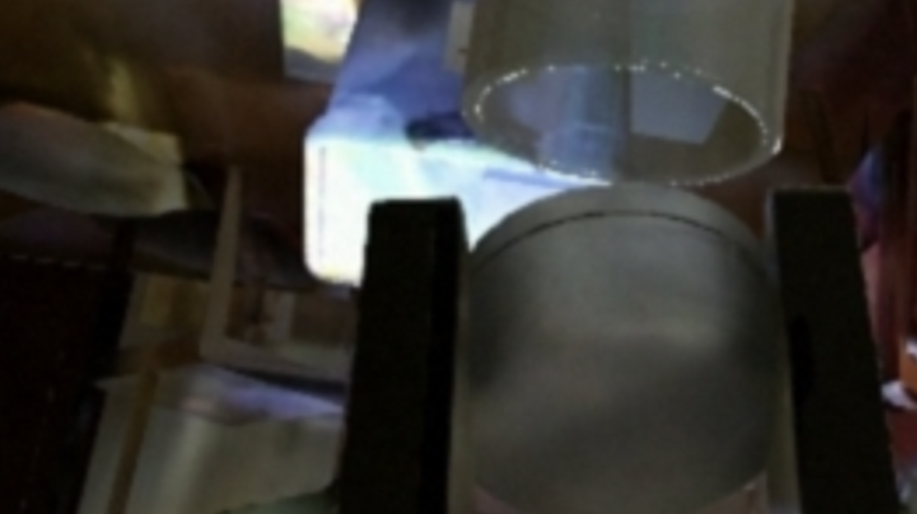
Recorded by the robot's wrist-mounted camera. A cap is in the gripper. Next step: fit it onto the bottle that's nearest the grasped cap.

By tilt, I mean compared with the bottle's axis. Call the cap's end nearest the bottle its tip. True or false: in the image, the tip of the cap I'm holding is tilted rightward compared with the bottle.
False

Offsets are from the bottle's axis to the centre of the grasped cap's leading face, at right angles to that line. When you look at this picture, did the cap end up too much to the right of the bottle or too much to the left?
right

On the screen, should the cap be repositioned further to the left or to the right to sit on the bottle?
It should be repositioned further to the left.

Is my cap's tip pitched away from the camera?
Yes.

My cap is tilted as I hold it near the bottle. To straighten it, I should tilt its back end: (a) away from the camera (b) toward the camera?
a

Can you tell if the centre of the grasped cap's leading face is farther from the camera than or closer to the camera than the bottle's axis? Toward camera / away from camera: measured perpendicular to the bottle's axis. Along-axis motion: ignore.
farther

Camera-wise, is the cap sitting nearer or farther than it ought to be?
farther
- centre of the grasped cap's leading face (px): (615, 294)
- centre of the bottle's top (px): (620, 128)
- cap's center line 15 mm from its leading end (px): (622, 435)
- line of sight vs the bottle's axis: 67.1°
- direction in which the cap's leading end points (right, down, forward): [-0.10, -0.65, 0.75]
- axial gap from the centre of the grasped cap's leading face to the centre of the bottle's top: 10 mm
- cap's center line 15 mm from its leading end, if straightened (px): (594, 472)
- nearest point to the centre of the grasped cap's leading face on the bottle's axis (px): (606, 250)
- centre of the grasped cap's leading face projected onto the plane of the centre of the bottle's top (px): (628, 178)
